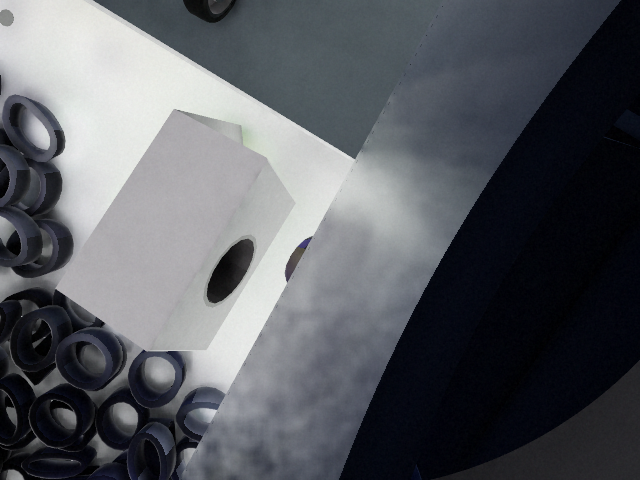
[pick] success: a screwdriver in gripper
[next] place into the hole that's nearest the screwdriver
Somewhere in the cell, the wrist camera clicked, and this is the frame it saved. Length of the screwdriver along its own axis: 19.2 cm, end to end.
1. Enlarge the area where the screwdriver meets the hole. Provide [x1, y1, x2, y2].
[130, 100, 380, 350]
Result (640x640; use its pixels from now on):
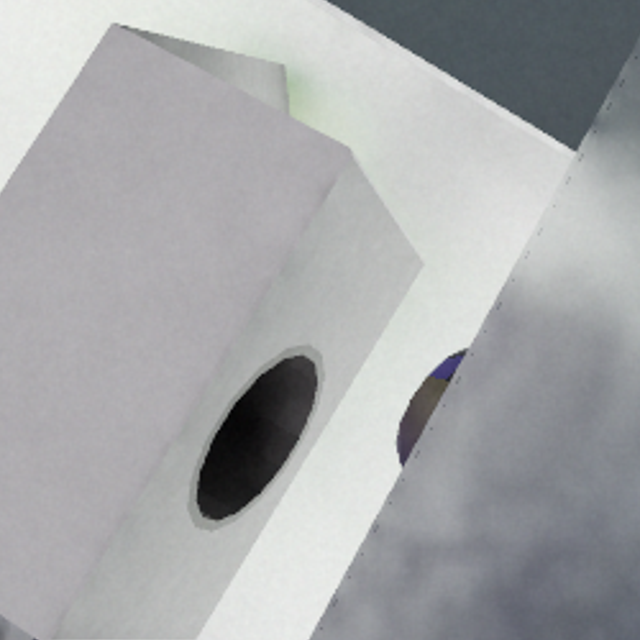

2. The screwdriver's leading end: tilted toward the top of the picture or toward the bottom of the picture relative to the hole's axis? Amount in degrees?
up, 3 degrees

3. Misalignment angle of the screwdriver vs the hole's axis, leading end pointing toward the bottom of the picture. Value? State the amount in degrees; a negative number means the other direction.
-3

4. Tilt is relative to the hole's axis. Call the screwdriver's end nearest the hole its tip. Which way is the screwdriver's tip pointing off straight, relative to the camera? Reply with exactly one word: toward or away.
away

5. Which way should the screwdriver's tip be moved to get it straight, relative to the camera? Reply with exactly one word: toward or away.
toward

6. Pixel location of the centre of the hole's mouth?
(259, 438)

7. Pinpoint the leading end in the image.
(438, 405)

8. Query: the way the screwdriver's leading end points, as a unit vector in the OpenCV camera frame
[-0.80, -0.48, 0.35]

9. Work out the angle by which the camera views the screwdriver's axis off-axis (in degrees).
69 degrees

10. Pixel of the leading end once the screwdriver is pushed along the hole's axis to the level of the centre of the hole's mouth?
(314, 334)
